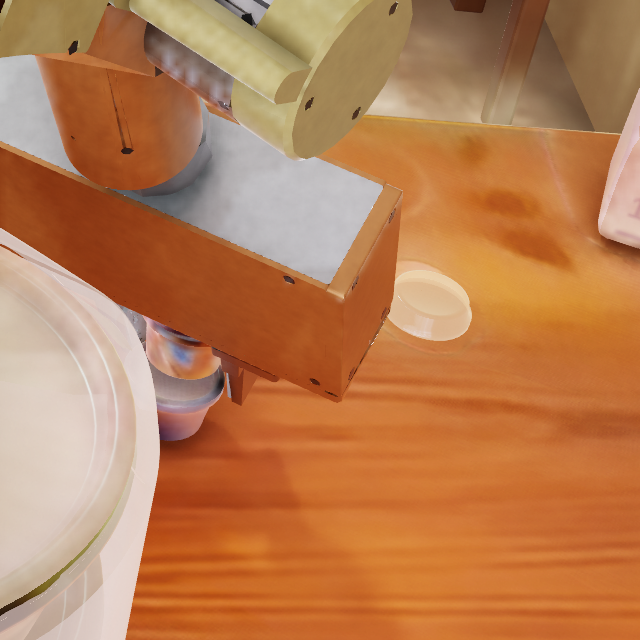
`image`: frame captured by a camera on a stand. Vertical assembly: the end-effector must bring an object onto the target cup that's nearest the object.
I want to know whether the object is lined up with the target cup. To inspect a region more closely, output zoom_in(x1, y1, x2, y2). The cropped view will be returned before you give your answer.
zoom_in(80, 260, 290, 470)
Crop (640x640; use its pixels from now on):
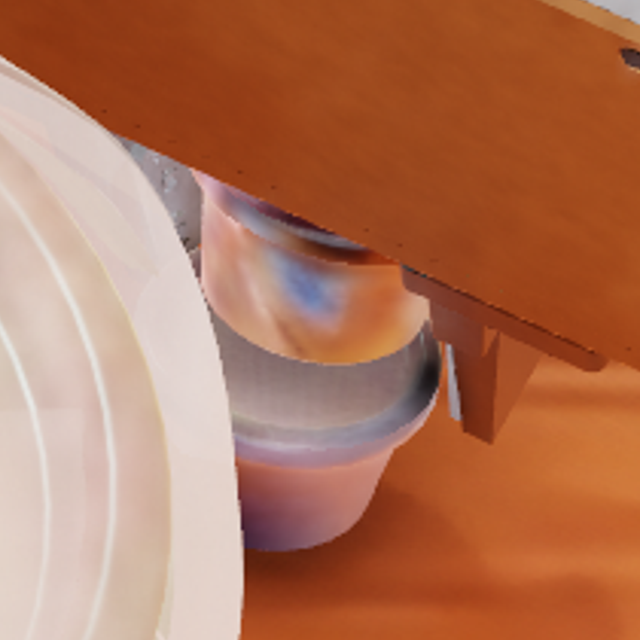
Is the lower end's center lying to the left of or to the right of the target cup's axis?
Right
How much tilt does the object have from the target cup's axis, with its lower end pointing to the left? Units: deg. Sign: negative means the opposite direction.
1
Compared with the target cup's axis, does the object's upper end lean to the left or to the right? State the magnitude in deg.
1° right
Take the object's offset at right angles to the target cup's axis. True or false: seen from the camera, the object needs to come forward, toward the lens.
True
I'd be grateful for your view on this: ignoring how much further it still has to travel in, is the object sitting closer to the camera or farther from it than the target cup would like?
farther
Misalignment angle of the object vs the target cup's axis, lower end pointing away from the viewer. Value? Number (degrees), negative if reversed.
-4
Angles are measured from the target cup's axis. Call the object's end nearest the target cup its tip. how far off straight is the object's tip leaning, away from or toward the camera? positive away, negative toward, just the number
-4°
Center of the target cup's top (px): (290, 335)
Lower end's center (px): (312, 296)
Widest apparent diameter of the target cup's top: 312 px
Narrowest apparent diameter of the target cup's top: 204 px
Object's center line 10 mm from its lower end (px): (326, 236)
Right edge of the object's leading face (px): (424, 322)
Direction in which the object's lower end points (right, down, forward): [-0.23, 0.79, 0.56]
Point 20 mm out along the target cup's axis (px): (314, 221)
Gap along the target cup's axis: 4 mm
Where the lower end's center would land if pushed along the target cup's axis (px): (307, 318)
